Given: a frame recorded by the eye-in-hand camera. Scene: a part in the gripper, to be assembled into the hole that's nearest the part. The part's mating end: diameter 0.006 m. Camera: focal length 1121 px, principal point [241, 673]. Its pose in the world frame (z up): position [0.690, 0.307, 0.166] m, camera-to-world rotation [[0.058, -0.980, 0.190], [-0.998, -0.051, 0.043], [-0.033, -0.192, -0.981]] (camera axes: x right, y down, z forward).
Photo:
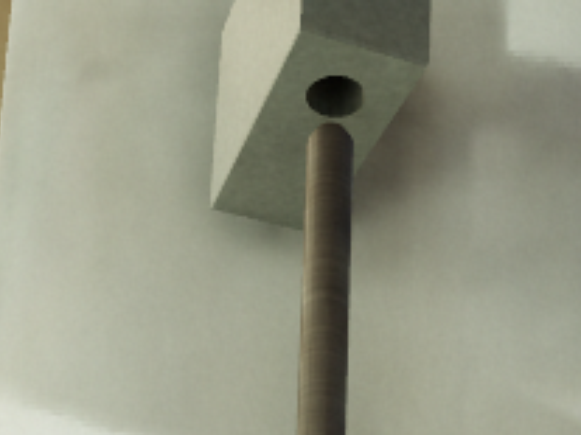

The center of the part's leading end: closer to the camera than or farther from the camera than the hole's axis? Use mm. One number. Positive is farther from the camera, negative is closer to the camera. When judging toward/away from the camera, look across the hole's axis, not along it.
-5.5
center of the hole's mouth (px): [335, 97]
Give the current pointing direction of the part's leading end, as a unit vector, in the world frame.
[1.00, 0.01, -0.05]
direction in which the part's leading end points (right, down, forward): [0.05, -0.97, 0.24]
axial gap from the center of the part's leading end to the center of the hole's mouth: 9.3 mm
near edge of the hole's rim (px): [336, 75]
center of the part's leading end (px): [330, 131]
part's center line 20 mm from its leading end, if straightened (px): [323, 272]
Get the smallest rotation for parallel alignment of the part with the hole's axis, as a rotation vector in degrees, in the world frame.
[0, -3, -1]
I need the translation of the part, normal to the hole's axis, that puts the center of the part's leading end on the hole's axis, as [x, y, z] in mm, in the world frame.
[0.0, -0.5, -5.4]
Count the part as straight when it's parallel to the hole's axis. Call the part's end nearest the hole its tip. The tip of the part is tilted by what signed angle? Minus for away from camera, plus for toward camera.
-3°
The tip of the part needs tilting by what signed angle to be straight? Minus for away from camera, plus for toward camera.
+3°
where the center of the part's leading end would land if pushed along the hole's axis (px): [333, 68]
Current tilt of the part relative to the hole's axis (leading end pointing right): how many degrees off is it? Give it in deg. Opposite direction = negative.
-1
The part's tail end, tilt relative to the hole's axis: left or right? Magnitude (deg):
1 degree right
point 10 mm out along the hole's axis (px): [332, 162]
